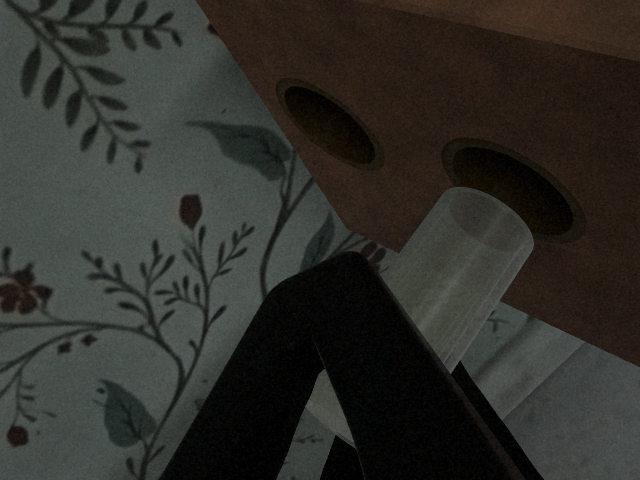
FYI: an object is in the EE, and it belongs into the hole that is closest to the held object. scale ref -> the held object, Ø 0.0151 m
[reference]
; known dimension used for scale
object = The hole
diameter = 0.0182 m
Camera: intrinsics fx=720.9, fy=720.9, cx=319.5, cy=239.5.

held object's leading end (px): x=486, y=222
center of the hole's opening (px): x=510, y=192
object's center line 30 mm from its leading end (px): x=370, y=389
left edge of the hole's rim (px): x=453, y=156
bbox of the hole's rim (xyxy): [452, 147, 573, 235]
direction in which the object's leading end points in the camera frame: [0.59, -0.74, 0.33]
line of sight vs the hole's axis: 65 deg
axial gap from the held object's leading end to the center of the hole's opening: 2.2 mm
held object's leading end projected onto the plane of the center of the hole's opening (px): x=494, y=211
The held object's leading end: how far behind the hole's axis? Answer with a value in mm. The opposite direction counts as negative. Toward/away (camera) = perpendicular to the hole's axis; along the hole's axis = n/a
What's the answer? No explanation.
+8.2
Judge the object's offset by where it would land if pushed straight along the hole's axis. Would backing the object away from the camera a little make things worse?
Yes
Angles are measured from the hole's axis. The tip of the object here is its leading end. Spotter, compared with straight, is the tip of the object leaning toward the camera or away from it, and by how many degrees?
Away from the camera, 6°
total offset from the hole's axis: 8.2 mm
